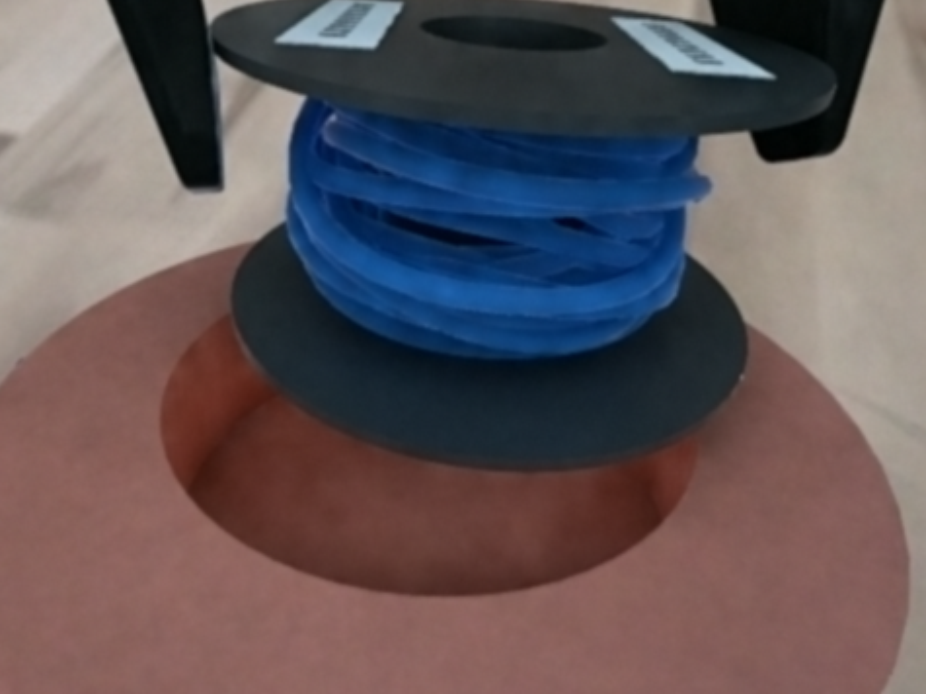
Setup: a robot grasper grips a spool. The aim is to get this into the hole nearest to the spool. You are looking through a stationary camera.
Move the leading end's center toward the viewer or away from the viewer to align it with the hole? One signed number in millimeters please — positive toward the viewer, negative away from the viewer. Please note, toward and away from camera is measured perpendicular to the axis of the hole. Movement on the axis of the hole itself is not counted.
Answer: 6.9
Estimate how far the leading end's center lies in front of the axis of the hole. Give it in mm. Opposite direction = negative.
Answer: -6.9
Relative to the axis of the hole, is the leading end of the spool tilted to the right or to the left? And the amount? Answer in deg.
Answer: left, 1°
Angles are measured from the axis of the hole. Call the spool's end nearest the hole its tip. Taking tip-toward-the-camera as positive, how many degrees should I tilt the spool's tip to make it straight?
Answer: 3 degrees
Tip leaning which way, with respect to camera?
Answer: Away from the camera.
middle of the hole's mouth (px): [431, 374]
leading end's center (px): [484, 288]
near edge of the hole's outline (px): [402, 595]
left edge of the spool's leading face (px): [245, 266]
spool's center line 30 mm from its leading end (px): [507, 84]
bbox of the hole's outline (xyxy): [159, 265, 697, 595]
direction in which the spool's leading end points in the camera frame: [-0.06, 0.90, 0.44]
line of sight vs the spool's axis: 60°
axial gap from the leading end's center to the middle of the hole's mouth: 10.9 mm
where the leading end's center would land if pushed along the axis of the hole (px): [479, 352]
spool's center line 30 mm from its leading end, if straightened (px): [502, 81]
